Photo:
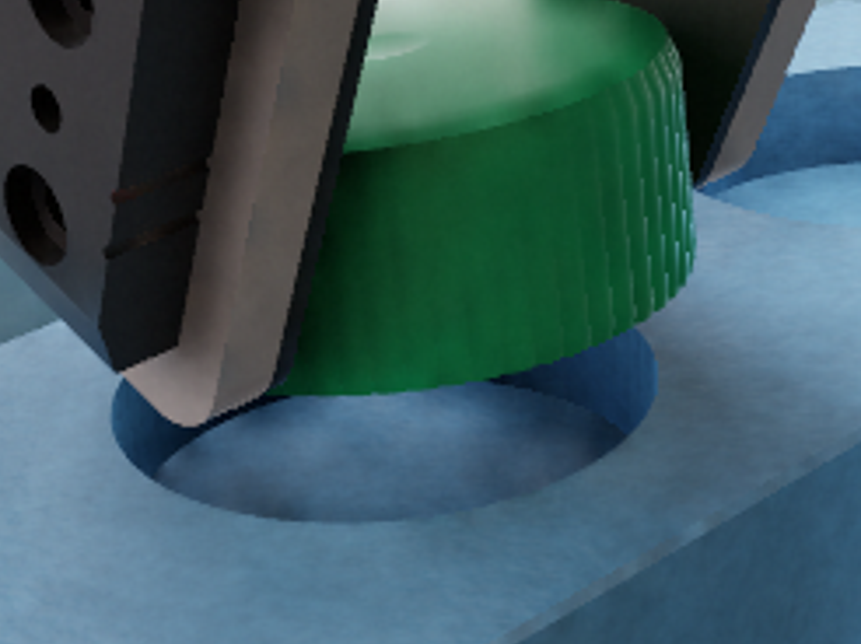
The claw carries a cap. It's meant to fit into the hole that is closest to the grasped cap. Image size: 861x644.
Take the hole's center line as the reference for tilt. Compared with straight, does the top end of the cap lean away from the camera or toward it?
away
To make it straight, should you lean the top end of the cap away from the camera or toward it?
toward
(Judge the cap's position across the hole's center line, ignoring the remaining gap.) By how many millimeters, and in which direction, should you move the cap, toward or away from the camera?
3 mm away from the camera
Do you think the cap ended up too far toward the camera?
Yes
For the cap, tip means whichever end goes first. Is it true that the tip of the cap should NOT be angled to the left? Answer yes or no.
no
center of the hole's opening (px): (379, 381)
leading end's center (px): (408, 279)
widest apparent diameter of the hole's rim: 550 px
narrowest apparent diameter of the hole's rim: 248 px
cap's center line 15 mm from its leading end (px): (382, 85)
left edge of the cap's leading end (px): (132, 316)
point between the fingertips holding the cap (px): (408, 166)
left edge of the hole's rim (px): (111, 405)
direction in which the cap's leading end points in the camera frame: [0.16, 0.91, 0.39]
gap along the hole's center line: 10 mm
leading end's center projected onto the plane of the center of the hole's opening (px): (418, 397)
